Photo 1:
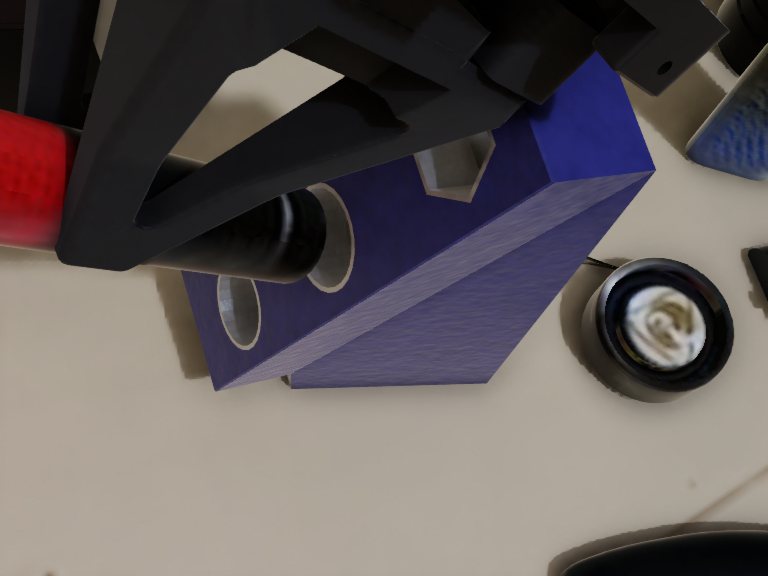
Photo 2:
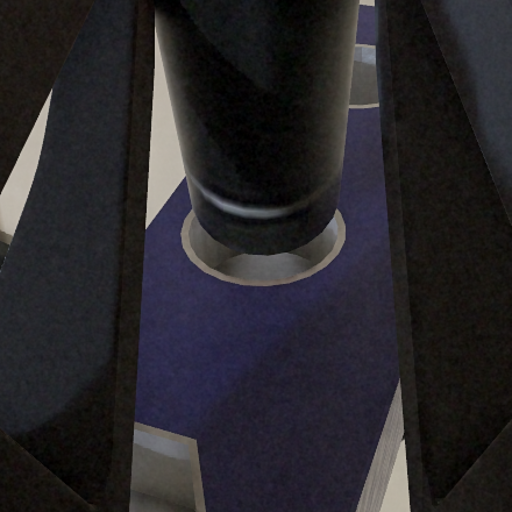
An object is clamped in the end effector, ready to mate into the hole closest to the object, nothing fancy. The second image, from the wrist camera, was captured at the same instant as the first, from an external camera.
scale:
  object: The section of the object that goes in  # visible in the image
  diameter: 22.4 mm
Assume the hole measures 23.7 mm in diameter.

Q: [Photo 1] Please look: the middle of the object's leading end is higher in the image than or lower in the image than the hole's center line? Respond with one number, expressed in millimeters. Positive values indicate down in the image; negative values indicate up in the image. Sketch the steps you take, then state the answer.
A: Leading end at (294, 236), hole at (323, 238)
Gap along the axis ≈ 8.1 mm
Pushed straight in, it lands at (324, 232)
Its miss has a component of 5.8 px up in the image
Scale that way ≈ 4.25 px/mm
Offset = 5.8 / 4.25 = 1.4 mm
Answer: -1.4
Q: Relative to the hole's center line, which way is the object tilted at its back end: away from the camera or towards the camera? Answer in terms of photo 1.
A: Towards
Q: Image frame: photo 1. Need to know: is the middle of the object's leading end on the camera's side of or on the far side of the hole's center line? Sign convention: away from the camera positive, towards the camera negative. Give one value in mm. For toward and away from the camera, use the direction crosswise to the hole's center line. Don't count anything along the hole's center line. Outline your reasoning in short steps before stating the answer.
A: Photo 1: leading end at (294, 236), hole at (323, 238)
Photo 2: leading end at (264, 194), hole at (263, 229)
Let g be the gap along the axis, d the offset away from photo 1's camera, and s the offset downward in photo 1
s ≈ -1.4 mm
In photo 1 it looks 6.4 mm out along the axis: 0.85 g + 0.53 d = 6.4
In photo 2 it looks 0.5 mm across the axis (right is positive): 0.63 d - 0.78 s = 0.5
Solving: g = 8.1 mm, d = -0.9 mm
Answer: -0.9
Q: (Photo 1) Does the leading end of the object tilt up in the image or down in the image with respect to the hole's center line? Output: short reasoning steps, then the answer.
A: Leading end at (294, 236)
50 mm back along its center line: (111, 200)
If it were straight, that would be at (78, 265)
The difference has a component of 58.1 px up in the image
At about 5.2 px/mm, that's 58.1 / 5.2 = 11.2 mm
Its back end leans asin(11.2 / 50) = 13° that way, so its leading end points down in the image
Answer: Down
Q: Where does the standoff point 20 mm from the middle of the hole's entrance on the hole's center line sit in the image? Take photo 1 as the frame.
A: (247, 248)
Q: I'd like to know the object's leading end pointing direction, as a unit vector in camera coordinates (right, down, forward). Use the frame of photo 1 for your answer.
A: [0.61, 0.09, 0.79]
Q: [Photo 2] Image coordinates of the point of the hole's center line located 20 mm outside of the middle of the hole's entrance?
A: (259, 121)
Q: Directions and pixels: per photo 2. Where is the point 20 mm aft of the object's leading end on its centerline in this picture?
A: (260, 114)
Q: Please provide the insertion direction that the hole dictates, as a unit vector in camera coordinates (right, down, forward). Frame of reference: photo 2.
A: [0.02, 0.74, 0.68]
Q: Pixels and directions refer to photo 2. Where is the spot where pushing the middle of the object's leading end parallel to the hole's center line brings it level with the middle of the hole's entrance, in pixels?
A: (266, 236)
